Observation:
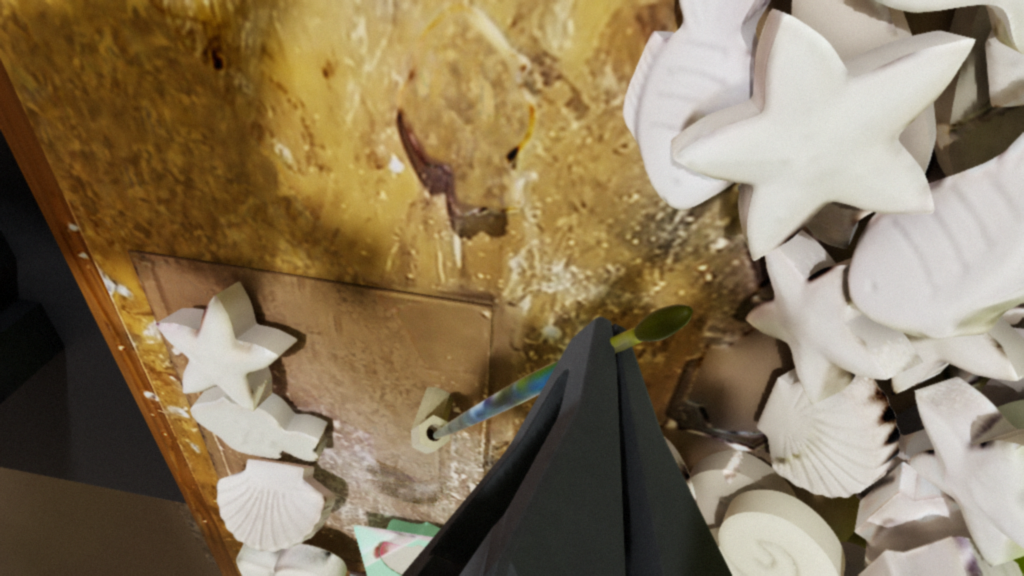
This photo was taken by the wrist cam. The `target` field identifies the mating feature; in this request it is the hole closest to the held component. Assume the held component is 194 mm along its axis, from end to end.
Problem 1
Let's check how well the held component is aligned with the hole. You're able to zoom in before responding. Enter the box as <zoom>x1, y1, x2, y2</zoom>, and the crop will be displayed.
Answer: <zoom>400, 370, 500, 470</zoom>
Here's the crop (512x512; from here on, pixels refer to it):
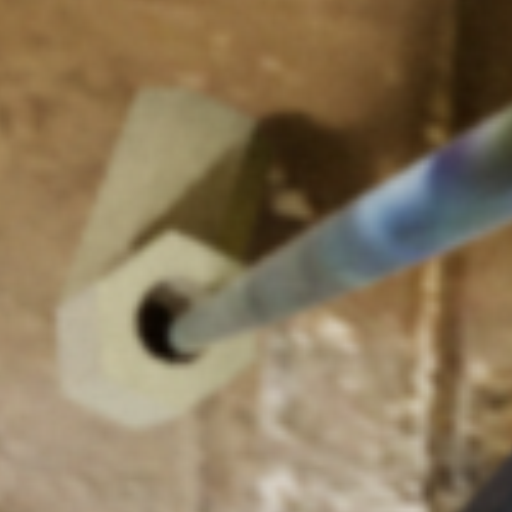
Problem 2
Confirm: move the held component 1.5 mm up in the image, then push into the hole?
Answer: Not yet. Swing the held component's back end 5° left and 3° down in the image, pivoting on its leading end. Then make that move, and push it straight in.
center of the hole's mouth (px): [177, 320]
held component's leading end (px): [187, 334]
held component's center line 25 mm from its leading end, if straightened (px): [234, 312]
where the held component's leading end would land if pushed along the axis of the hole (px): [182, 336]
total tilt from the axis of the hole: 5°
